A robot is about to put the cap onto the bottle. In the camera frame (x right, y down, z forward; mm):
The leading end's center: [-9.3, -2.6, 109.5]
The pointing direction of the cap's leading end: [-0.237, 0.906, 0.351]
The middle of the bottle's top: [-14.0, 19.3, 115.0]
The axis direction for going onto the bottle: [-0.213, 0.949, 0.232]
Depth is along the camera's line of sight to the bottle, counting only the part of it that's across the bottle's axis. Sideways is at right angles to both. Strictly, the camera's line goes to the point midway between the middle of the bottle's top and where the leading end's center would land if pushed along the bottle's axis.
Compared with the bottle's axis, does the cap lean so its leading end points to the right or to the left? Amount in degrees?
1 degree left

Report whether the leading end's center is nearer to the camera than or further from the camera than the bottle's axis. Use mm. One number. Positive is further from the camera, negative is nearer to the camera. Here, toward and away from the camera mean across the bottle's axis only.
0

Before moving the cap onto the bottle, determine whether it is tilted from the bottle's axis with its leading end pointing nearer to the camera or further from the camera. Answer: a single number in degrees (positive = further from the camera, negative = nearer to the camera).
7
